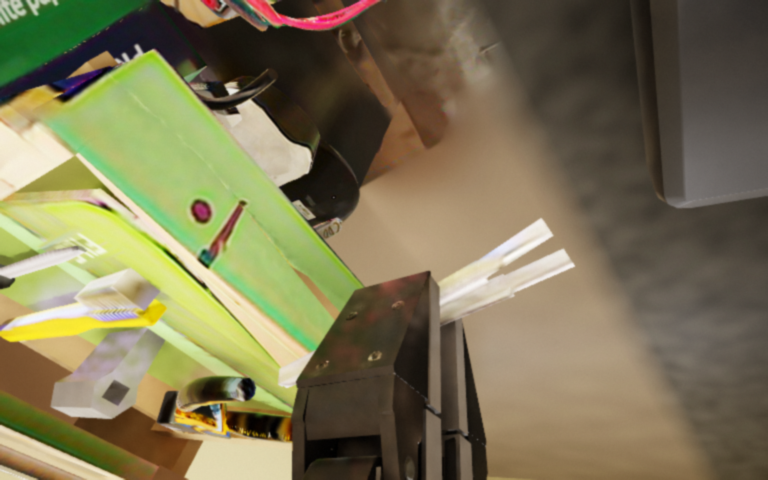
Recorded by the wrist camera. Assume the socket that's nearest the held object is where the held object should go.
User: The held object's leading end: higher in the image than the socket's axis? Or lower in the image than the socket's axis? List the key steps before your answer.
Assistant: Leading end at (282, 378), socket at (116, 392)
Gap along the axis ≈ 99.5 mm
Pushed straight in, it lands at (132, 383)
Its miss has a component of 9.3 px toward the top of the picture
Scale that way ≈ 2.34 px/mm
Offset = 9.3 / 2.34 = 4.0 mm
Answer: Higher

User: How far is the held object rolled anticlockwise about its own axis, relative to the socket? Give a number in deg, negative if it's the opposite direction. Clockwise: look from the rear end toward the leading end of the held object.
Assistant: 3

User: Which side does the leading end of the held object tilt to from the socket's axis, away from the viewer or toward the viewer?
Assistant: Toward

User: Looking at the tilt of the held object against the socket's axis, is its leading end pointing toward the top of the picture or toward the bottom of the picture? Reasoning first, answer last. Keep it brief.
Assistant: Leading end at (282, 378)
50 mm back along its center line: (407, 319)
If it were straight, that would be at (408, 374)
The difference has a component of 56.7 px toward the top of the picture
At about 3.49 px/mm, that's 56.7 / 3.49 = 16.2 mm
Its rear end leans asin(16.2 / 50) = 19° that way, so its leading end points toward the bottom of the picture
Answer: Down

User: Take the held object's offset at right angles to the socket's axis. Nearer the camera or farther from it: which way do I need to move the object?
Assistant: Nearer the camera.

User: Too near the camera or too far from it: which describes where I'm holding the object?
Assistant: Too far from it.
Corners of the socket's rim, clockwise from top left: (114, 379), (130, 388), (118, 406), (101, 397)
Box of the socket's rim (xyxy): [101, 379, 130, 406]
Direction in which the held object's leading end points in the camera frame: [-0.84, 0.46, 0.28]
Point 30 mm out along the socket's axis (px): (152, 392)
